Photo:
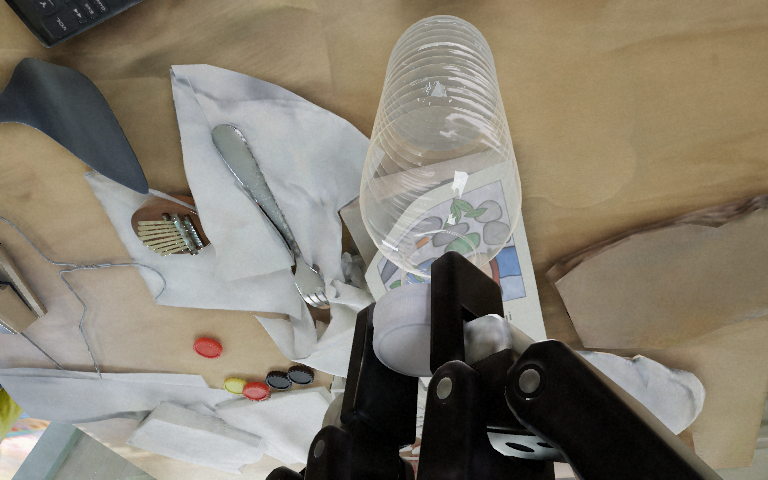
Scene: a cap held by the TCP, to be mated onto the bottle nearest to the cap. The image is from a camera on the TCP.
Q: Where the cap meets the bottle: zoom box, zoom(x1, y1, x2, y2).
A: zoom(330, 180, 530, 380)
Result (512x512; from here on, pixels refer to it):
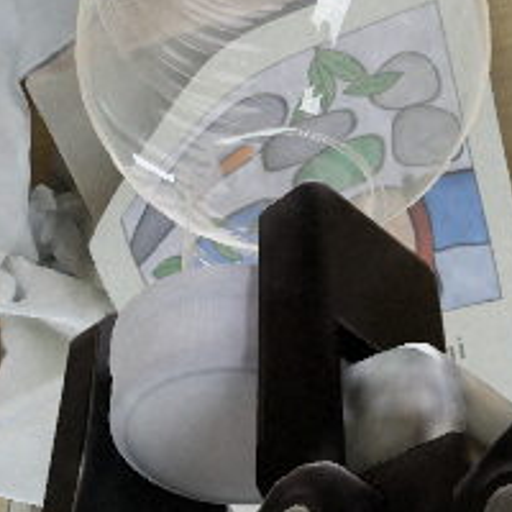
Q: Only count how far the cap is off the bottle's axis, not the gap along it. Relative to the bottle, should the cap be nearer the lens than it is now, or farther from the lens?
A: Farther
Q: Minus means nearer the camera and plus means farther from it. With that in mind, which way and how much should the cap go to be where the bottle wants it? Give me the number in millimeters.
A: +3 mm
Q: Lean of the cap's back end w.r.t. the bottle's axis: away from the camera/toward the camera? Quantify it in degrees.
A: Away, 0.7°
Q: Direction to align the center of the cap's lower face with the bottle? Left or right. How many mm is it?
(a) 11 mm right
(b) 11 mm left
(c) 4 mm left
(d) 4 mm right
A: d
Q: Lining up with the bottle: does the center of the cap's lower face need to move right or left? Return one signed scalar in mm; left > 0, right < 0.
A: -4
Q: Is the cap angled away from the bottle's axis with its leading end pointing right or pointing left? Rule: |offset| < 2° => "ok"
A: ok
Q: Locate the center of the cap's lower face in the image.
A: (237, 349)
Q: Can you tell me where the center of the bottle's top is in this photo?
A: (278, 218)
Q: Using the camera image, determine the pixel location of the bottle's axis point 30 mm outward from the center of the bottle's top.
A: (277, 407)
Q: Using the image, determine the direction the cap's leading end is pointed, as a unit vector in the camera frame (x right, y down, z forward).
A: [0.08, -0.66, 0.75]
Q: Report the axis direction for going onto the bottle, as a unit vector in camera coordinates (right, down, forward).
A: [0.10, -0.65, 0.75]
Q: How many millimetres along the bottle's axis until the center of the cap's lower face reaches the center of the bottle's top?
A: 24 mm
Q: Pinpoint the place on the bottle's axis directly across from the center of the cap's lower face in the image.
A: (277, 367)
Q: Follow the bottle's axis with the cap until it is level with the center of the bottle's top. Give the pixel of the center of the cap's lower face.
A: (244, 201)
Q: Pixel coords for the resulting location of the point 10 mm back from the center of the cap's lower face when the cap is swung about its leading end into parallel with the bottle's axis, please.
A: (234, 422)
